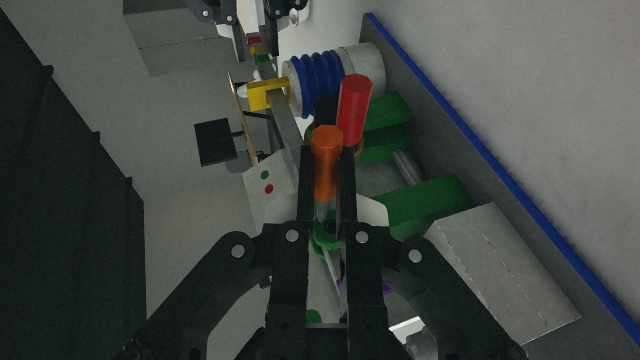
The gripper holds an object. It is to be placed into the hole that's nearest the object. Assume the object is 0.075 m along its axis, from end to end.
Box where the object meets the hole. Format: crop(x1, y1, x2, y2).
crop(290, 180, 390, 280)
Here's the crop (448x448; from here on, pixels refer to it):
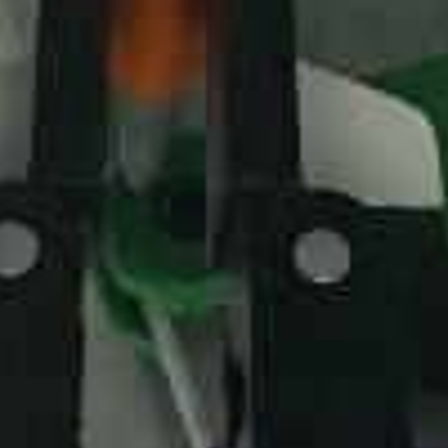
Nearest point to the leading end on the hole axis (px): [190, 201]
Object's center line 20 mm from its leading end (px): [144, 104]
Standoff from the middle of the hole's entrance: 2.1 mm
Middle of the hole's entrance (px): [189, 208]
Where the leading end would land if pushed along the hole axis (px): [138, 187]
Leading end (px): [139, 179]

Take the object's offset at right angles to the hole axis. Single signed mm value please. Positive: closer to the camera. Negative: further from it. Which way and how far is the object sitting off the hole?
-2.0

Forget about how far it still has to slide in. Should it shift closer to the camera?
Yes
